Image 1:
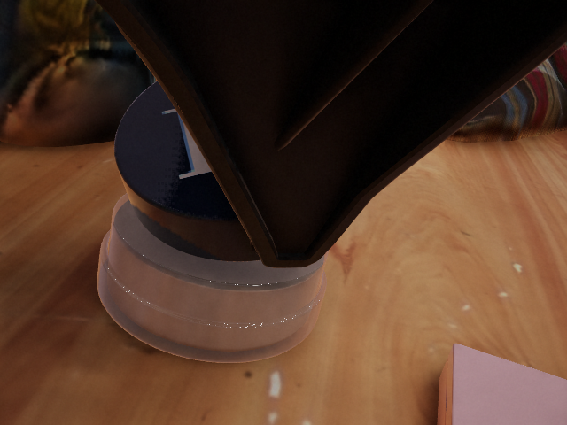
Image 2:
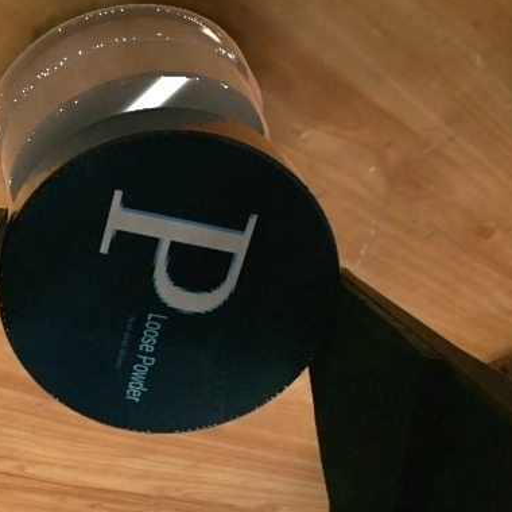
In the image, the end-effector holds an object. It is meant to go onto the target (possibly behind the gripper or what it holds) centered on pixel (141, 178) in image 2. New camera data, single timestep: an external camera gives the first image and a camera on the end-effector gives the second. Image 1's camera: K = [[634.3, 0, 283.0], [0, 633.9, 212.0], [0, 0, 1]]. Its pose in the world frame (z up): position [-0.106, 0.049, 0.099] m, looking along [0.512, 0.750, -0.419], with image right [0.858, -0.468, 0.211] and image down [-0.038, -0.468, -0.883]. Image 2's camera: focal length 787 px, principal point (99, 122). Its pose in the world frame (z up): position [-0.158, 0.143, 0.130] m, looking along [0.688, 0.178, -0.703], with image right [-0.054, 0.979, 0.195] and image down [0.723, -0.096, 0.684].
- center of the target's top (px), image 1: (223, 224)
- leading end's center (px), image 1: (252, 164)
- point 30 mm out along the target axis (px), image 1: (244, 116)
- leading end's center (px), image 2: (162, 257)
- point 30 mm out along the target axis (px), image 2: (179, 297)
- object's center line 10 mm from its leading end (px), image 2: (166, 282)
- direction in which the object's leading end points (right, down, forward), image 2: [-0.01, -0.32, 0.95]
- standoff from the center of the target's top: 16.9 mm
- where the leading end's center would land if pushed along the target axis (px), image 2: (142, 194)
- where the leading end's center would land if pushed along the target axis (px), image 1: (240, 222)
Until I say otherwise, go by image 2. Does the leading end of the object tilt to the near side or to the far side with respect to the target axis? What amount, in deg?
far side, 27°
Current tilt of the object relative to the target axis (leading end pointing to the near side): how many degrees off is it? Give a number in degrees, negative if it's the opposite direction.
-27
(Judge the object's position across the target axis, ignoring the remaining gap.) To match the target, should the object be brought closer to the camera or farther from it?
Closer
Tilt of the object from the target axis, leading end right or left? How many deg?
right, 3°
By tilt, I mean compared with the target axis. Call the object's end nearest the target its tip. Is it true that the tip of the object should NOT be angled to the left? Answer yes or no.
no
